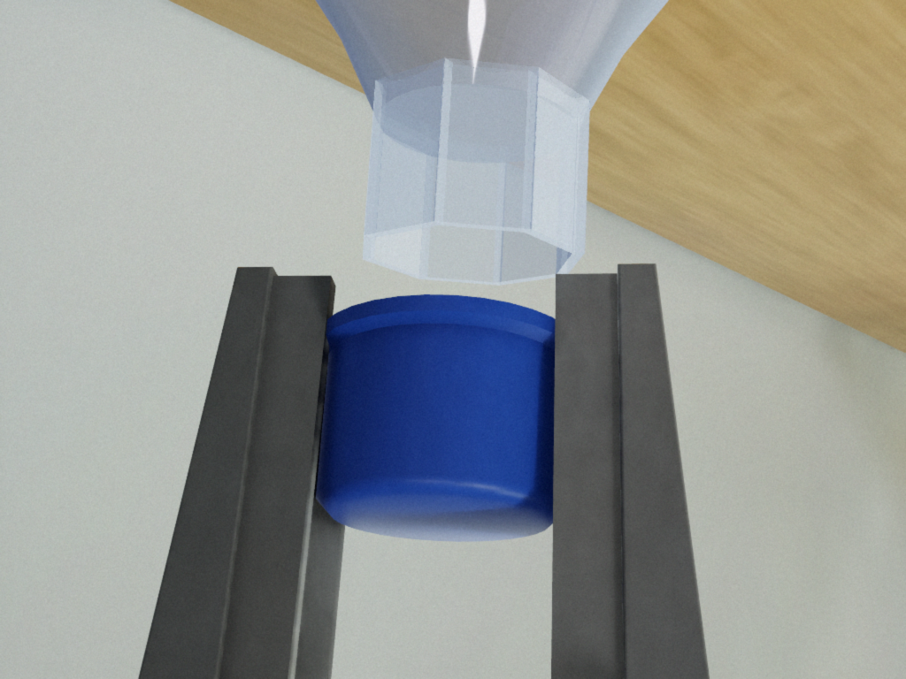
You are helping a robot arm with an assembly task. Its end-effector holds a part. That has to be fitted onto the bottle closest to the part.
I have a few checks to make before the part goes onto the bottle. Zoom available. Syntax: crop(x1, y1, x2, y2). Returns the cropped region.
crop(220, 150, 660, 590)
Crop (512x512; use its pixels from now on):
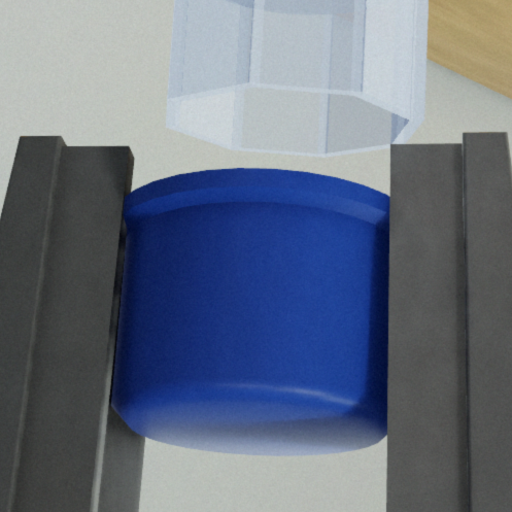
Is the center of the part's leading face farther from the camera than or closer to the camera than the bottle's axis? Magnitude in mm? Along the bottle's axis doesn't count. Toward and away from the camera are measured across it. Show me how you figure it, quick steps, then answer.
Leading end at (265, 228), bottle at (289, 124)
Gap along the axis ≈ 8.9 mm
Pushed straight on, it lands at (270, 151)
Its miss has a component of 28.8 px farther from the camera
Scale that way ≈ 2.42 px/mm
Offset = 28.8 / 2.42 = 11.9 mm
Answer: 11.9 mm farther
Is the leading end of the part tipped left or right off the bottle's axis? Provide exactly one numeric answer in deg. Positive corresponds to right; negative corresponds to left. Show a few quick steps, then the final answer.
Leading end at (265, 228)
20 mm back along its center line: (257, 403)
If it were straight, that would be at (255, 408)
The difference has a component of 2.3 px right
At about 9.27 px/mm, that's 2.3 / 9.27 = 0.2 mm
Its rear end leans asin(0.2 / 20) = 1° that way, so its leading end points left
Answer: -1
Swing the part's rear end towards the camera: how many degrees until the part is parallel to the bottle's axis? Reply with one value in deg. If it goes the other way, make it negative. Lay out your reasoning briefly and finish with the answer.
If it were straight, the part would be seen about 79° from end-on
It's seen about 69° from end-on
Its rear end leans 79 - 69 = 10° closer to the camera, so its leading end points farther from the camera
Answer: -10
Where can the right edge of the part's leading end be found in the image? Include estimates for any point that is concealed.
(417, 235)
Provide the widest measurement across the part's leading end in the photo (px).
303
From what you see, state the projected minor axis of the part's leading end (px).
108
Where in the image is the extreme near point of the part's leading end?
(268, 168)
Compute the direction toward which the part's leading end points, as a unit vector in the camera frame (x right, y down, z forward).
[0.04, -0.93, 0.36]
